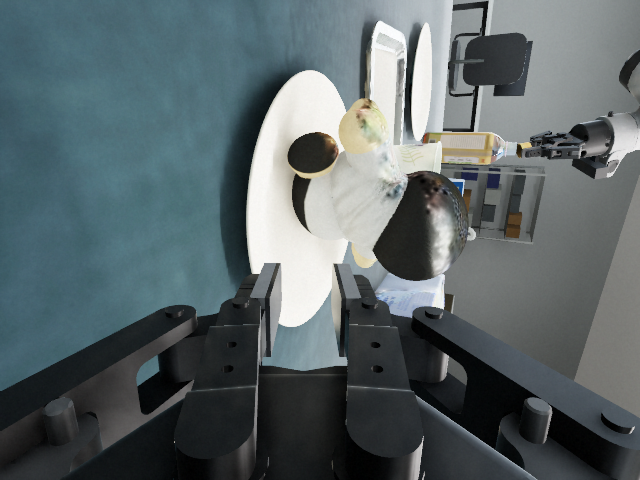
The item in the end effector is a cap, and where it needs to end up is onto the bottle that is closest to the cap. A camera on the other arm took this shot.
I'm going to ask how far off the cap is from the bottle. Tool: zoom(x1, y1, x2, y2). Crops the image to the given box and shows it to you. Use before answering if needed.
zoom(450, 100, 550, 200)
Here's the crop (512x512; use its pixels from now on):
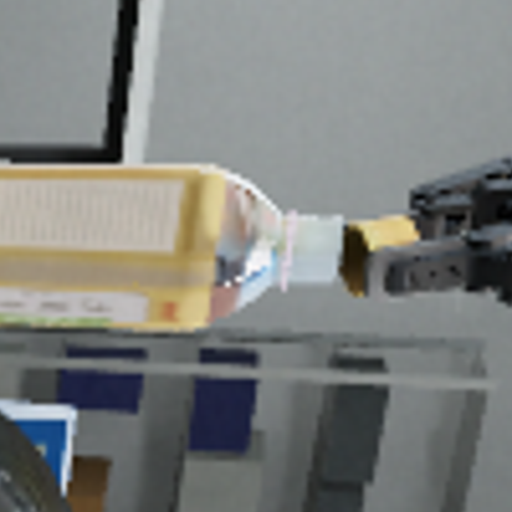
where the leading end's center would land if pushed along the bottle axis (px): [336, 259]
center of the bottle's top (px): [338, 251]
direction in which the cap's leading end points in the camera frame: [-0.98, 0.14, 0.11]
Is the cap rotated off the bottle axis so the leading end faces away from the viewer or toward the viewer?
toward
